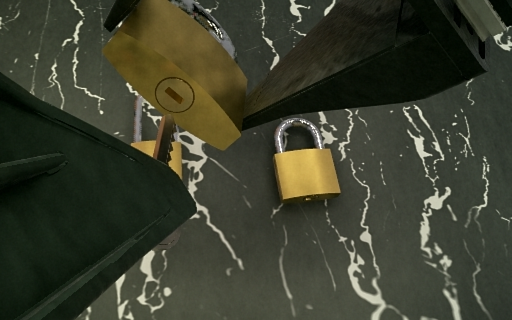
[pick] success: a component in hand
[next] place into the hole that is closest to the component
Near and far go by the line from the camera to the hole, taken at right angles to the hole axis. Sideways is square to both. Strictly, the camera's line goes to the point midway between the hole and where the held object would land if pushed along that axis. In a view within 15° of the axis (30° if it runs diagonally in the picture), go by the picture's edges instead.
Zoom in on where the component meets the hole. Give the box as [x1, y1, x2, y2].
[120, 80, 230, 190]
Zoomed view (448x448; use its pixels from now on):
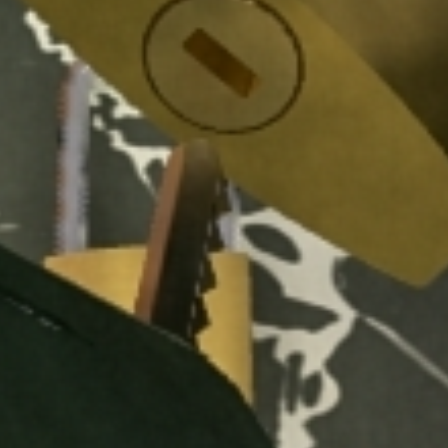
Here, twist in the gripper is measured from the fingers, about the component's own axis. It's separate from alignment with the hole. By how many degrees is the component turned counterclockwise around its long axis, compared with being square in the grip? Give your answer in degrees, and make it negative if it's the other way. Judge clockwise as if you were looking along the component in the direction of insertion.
-7
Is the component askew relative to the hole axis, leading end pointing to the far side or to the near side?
Near side
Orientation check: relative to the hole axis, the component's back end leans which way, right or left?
Right
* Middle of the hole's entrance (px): (222, 63)
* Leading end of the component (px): (200, 147)
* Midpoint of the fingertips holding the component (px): (126, 369)
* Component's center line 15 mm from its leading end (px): (168, 307)
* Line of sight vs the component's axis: 43 degrees
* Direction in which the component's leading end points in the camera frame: [0.02, -0.74, 0.68]
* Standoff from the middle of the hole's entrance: 11.3 mm
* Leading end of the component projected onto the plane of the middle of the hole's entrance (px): (228, 68)
